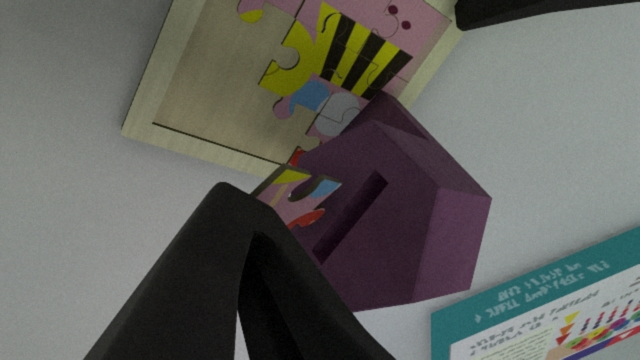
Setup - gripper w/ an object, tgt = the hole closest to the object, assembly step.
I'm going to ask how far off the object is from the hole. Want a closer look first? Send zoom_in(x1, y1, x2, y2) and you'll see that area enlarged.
zoom_in(230, 80, 460, 310)
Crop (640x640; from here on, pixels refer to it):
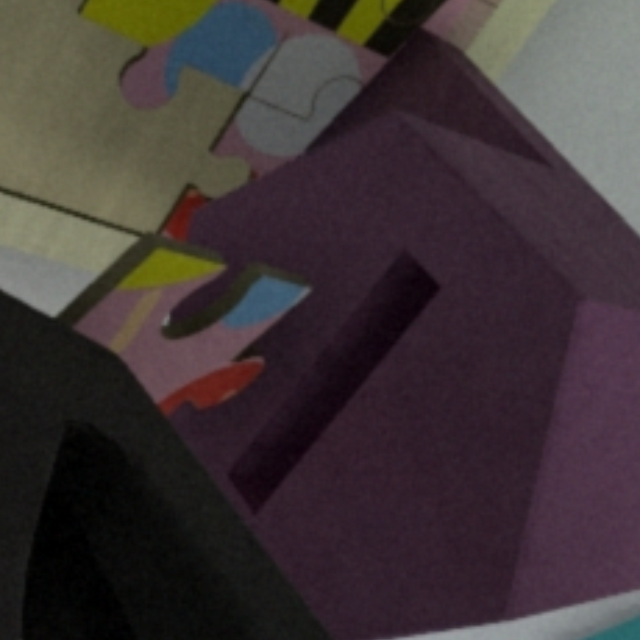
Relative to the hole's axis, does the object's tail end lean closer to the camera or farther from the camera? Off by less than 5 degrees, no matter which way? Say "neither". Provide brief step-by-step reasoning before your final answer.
If it were straight, the object would be seen about 42° from end-on
It's seen about 27° from end-on
Its tail end leans 42 - 27 = 15° closer to the camera, so its leading end points farther from the camera
So: closer
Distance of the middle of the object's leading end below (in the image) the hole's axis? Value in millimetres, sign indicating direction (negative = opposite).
-0.6
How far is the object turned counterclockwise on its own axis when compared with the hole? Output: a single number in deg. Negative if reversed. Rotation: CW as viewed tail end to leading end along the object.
-7
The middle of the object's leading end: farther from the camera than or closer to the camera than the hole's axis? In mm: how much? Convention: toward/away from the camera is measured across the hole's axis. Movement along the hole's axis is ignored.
farther, 9.0 mm
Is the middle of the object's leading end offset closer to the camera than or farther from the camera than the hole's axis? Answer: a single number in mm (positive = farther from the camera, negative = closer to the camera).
9.0
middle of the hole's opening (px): x=326, y=387
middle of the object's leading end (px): x=244, y=377
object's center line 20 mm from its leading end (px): x=147, y=371
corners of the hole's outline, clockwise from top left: x=404, y=247, x=441, y=287, x=254, y=516, x=226, y=473
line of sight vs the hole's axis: 38 degrees
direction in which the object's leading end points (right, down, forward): [0.45, 0.10, 0.89]
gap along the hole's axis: 3.0 mm
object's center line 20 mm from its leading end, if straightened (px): x=106, y=369
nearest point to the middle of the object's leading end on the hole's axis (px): x=308, y=386
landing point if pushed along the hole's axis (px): x=262, y=378
